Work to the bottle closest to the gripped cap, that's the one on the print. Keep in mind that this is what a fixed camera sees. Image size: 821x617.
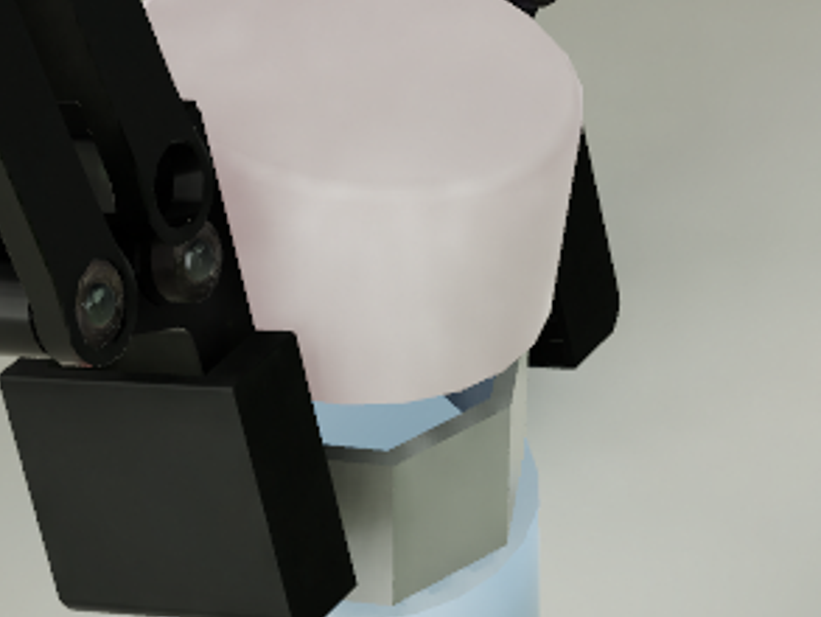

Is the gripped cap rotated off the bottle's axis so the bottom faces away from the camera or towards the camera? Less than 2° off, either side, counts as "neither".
Towards
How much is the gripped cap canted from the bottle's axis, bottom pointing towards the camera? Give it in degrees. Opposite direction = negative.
7.2
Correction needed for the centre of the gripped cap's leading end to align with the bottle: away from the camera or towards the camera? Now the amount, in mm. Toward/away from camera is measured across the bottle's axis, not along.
0.6 mm towards
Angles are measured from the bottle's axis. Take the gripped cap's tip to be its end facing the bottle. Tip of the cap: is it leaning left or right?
Left.
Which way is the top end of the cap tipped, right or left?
It's tipped right.
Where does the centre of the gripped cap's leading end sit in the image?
[325, 268]
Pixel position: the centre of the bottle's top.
[348, 339]
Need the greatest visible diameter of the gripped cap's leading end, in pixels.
457
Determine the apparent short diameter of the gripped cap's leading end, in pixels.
256
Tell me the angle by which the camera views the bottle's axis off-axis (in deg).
47.6
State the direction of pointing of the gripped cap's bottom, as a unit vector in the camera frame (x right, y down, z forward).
[-0.14, 0.85, 0.51]
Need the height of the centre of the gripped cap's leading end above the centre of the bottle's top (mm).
5.7
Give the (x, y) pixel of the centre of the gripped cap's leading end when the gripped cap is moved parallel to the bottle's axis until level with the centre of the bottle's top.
[325, 333]
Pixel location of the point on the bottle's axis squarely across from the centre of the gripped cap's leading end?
[348, 273]
